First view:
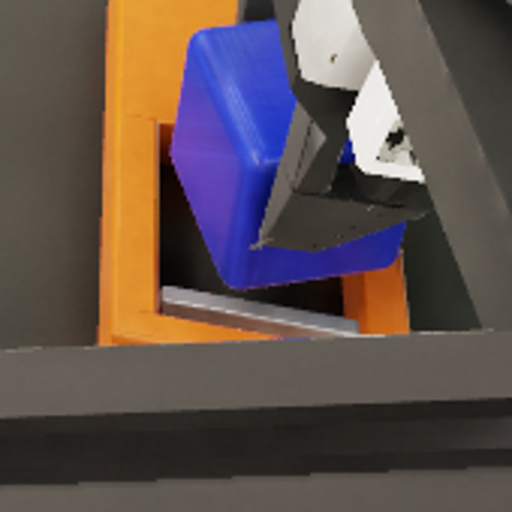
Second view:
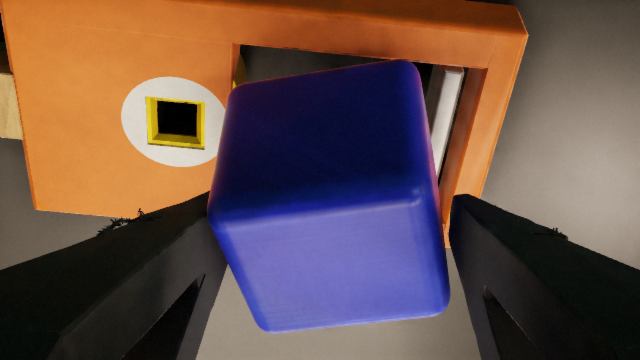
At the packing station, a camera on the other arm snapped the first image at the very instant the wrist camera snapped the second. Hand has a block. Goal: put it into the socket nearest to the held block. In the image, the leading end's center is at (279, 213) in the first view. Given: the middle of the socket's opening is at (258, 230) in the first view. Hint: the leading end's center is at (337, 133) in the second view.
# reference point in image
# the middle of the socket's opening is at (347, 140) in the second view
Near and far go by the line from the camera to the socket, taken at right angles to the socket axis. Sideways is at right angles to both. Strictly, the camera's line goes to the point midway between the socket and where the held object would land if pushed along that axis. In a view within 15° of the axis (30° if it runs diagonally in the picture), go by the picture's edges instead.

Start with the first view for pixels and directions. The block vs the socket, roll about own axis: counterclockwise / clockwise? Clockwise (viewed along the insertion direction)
Counterclockwise
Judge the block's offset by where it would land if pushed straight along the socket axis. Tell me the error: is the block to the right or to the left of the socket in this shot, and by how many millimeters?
To the right, 3 millimeters
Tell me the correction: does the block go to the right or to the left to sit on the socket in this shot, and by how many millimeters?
To the left, 3 millimeters
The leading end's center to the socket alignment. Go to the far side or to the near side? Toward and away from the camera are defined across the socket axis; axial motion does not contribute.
Near side
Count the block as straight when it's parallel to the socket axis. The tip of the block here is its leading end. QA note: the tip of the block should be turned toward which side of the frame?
Left
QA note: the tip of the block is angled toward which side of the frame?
Right
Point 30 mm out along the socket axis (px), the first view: (291, 135)
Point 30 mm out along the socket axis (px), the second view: (347, 225)
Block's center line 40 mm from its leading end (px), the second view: (335, 270)
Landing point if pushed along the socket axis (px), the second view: (337, 125)
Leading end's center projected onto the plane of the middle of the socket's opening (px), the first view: (275, 224)
